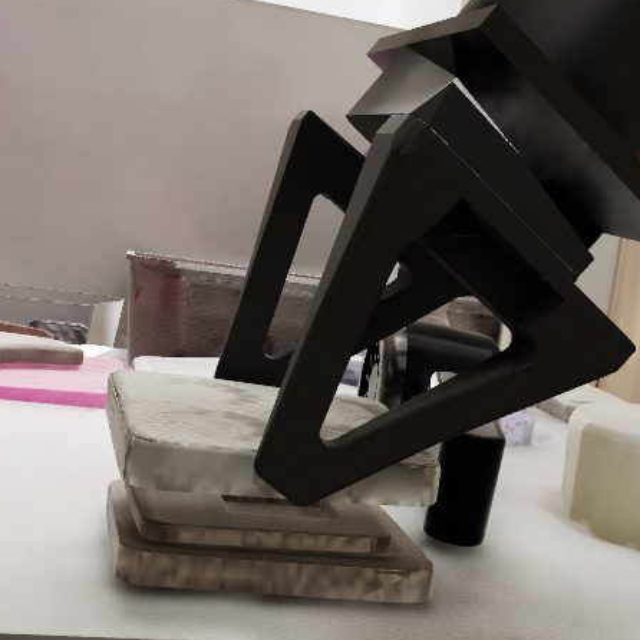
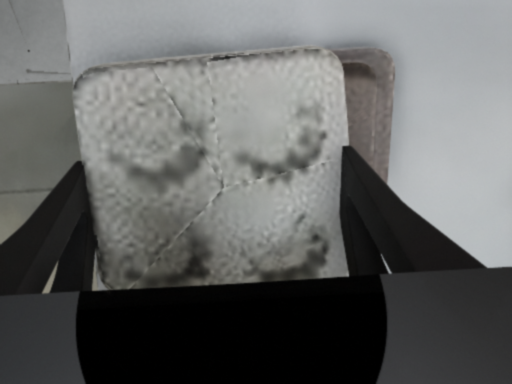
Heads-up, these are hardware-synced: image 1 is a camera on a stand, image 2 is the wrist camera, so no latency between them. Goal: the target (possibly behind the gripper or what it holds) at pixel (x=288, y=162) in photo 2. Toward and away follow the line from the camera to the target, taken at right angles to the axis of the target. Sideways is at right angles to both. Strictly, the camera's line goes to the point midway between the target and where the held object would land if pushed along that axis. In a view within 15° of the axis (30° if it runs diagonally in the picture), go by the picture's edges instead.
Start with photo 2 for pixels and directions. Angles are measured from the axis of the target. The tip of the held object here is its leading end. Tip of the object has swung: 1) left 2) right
2
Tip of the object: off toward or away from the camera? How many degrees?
Away, 2°
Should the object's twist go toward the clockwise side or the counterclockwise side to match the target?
clockwise
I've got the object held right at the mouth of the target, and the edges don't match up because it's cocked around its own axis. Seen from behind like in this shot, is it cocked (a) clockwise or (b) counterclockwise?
b
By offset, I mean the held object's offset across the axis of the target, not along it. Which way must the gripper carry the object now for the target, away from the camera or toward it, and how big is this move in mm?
Away from the camera, 12 mm.
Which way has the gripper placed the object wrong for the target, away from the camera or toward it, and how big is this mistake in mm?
Toward the camera, 12 mm.
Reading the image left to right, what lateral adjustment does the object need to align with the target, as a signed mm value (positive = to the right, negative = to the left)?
+23 mm
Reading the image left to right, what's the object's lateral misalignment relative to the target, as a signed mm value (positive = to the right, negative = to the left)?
-23 mm
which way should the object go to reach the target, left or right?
right
